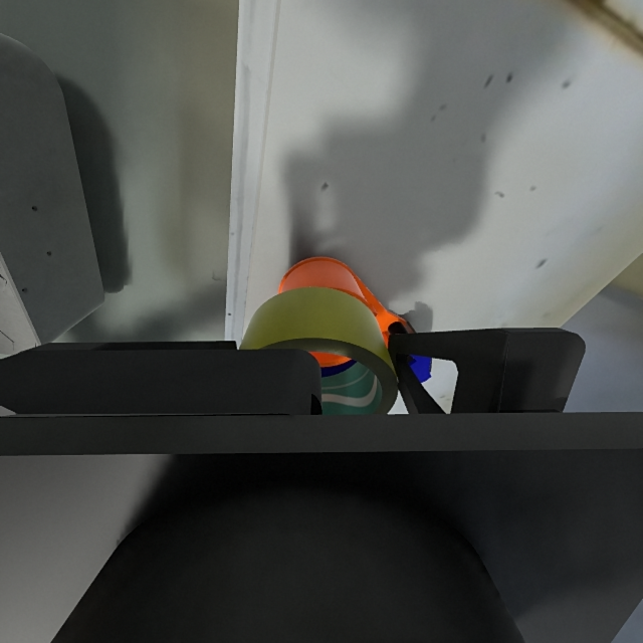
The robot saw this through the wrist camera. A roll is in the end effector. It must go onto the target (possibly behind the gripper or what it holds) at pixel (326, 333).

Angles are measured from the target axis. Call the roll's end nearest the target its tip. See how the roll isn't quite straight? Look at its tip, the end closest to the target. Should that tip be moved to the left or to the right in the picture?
Left
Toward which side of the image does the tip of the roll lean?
Right
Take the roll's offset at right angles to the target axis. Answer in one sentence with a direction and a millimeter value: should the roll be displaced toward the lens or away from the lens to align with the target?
It should be displaced 2 mm toward the lens.
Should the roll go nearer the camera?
Yes
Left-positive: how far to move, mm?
-10 mm
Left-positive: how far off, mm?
10 mm
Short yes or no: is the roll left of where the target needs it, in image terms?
Yes
